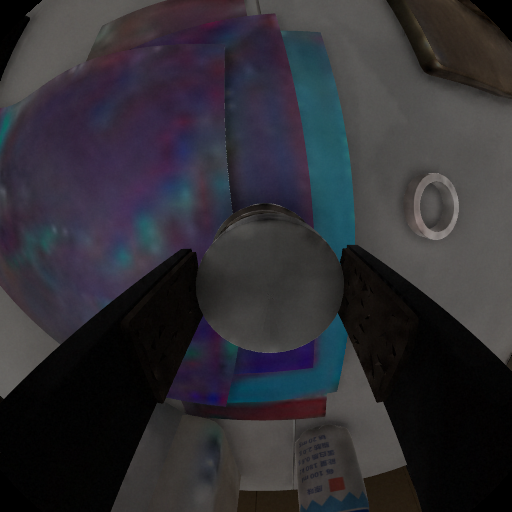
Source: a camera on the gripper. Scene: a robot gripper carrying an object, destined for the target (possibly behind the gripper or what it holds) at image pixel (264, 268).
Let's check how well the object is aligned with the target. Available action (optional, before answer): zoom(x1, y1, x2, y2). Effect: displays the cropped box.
zoom(150, 110, 370, 330)
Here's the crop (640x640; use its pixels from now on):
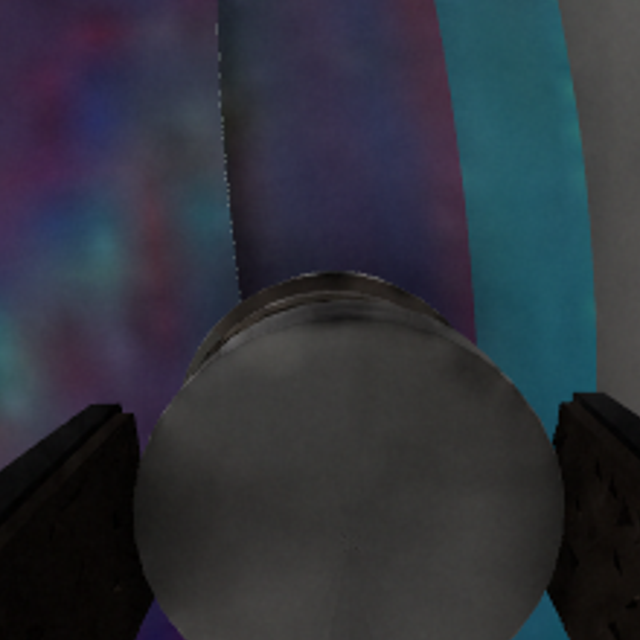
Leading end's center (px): (348, 488)
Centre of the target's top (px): (332, 461)
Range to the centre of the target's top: 9.2 cm
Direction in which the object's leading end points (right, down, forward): [0.05, -0.31, 0.95]
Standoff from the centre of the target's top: 0.49 cm
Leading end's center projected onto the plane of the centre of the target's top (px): (348, 476)
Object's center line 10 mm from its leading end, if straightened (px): (349, 516)

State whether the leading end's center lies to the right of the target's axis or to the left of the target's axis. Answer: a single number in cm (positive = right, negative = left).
0.22

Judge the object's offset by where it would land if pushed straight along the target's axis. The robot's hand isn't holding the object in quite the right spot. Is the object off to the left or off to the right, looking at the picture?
It's off to the right.

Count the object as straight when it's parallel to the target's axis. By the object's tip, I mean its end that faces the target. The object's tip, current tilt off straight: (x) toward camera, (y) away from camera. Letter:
x

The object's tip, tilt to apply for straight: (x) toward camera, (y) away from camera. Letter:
y

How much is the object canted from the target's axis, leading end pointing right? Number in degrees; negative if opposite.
0.5

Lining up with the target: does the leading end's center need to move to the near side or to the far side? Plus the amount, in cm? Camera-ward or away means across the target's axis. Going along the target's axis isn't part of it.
Near side, 0.22 cm

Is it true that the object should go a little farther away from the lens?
No
